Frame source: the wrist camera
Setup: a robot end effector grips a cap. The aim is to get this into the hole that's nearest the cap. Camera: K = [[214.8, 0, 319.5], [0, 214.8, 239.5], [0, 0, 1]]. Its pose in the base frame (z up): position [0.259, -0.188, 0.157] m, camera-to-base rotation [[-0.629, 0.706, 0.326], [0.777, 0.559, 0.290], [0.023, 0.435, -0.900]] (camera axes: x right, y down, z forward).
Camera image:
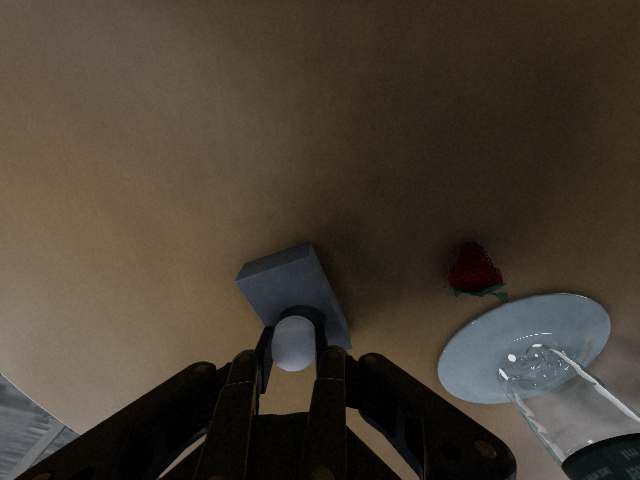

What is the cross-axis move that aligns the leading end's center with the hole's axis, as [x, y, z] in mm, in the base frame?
[-7.8, 0.2, 0.0]
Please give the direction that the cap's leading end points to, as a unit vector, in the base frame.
[0.28, 0.19, -0.94]
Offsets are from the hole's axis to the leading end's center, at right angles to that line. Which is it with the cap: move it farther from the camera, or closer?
Move it closer to the camera, 6.4 mm.
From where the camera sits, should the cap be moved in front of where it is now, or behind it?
in front
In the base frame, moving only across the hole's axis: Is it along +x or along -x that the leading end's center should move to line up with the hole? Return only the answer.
-x
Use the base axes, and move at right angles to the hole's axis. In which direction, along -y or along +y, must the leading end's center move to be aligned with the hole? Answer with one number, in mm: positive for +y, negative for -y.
0.2
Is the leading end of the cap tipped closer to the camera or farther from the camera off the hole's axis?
farther
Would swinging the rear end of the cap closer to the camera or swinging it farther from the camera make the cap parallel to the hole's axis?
farther
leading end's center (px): (295, 336)
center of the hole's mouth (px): (302, 323)
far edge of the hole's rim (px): (300, 341)
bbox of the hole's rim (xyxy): [277, 304, 326, 341]
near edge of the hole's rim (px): (303, 304)
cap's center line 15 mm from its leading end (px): (293, 348)
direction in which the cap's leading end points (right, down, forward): [-0.05, -0.11, 0.99]
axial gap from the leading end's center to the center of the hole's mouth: 5.7 mm
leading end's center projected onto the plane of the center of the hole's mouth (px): (295, 329)
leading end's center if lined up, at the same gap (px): (301, 330)
